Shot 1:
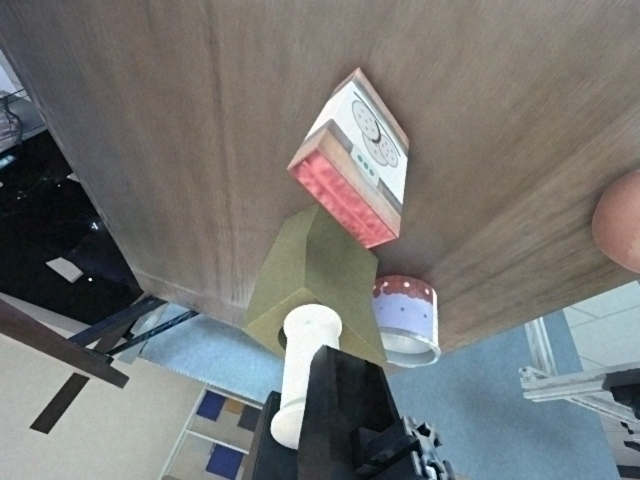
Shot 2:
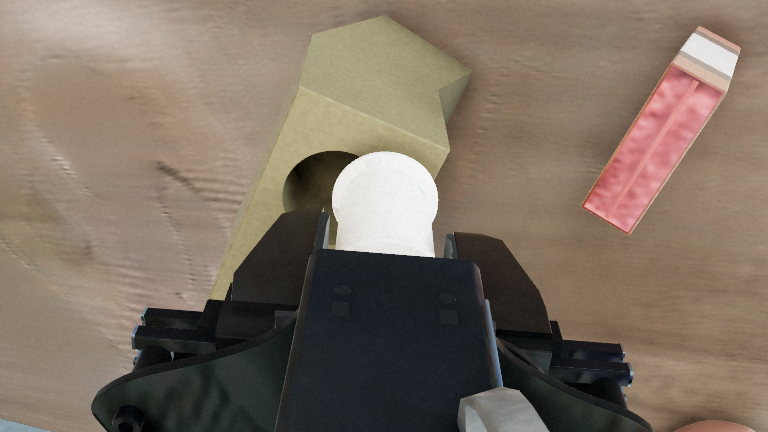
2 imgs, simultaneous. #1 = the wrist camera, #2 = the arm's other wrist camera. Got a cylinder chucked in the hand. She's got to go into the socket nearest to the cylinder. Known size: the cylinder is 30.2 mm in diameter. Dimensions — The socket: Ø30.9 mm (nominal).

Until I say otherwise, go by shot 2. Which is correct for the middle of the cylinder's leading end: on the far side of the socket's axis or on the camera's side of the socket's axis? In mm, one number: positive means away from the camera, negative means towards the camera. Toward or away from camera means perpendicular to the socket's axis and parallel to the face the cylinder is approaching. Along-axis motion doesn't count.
-2.7
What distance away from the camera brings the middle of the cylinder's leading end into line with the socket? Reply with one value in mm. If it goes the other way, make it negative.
+2.7
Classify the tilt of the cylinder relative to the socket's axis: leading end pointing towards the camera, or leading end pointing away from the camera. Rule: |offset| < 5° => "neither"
neither
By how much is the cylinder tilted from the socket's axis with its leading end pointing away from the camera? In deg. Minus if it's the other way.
0
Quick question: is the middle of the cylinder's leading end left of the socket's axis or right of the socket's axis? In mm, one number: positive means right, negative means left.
+14.5
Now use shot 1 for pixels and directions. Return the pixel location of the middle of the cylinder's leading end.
x=312, y=325
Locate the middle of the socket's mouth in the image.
x=305, y=337
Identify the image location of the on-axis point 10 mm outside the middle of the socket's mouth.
x=304, y=353
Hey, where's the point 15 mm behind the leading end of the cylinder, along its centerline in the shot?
x=312, y=349
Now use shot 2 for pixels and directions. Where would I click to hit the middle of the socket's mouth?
x=335, y=199
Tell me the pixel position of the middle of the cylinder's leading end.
x=385, y=199
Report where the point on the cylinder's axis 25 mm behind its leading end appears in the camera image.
x=384, y=243
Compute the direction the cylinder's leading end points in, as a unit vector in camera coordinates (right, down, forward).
[0.00, -0.47, 0.88]
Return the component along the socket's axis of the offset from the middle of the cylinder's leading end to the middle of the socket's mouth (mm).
4.3 mm
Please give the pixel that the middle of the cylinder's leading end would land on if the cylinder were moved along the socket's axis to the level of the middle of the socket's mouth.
x=384, y=192
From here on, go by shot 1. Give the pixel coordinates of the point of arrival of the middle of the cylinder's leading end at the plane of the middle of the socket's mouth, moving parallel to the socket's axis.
x=312, y=319
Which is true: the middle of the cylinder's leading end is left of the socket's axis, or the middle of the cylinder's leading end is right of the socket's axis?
right
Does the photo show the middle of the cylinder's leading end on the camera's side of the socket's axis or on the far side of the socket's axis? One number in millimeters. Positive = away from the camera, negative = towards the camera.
-14.2
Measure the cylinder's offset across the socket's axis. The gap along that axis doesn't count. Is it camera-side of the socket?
Yes.
